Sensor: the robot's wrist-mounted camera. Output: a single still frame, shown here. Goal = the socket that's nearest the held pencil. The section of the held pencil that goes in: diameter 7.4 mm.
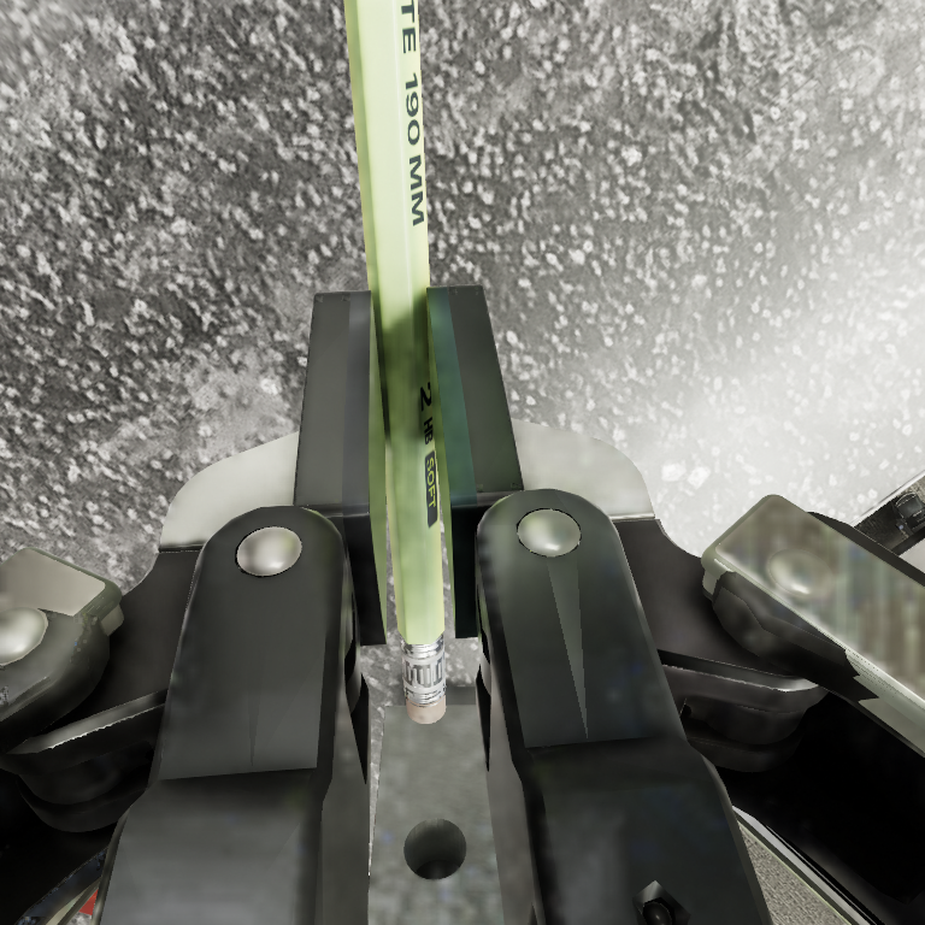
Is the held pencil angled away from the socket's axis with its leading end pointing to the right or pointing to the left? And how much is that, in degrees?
Left, 1°
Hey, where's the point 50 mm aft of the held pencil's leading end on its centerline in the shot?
(411, 472)
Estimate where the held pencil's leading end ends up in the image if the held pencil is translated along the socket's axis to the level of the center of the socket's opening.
(434, 815)
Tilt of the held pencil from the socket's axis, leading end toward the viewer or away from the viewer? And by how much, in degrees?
Toward, 4°
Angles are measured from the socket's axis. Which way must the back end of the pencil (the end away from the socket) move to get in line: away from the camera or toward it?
Toward it
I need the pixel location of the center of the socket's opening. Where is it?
(435, 848)
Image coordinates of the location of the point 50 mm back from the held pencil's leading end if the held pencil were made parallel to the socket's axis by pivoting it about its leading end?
(409, 488)
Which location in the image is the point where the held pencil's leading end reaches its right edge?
(445, 708)
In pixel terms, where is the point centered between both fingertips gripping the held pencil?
(403, 355)
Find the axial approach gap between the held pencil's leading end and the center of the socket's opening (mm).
34.5 mm
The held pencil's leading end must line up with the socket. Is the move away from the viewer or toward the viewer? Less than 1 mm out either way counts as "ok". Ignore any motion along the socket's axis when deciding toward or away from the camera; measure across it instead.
Toward
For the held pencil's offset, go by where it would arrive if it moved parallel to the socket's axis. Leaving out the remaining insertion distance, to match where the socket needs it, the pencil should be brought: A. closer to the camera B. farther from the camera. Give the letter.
A
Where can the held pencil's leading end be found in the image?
(426, 709)
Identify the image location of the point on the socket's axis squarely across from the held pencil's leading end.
(426, 743)
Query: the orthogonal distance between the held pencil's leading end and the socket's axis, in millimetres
6.8 mm
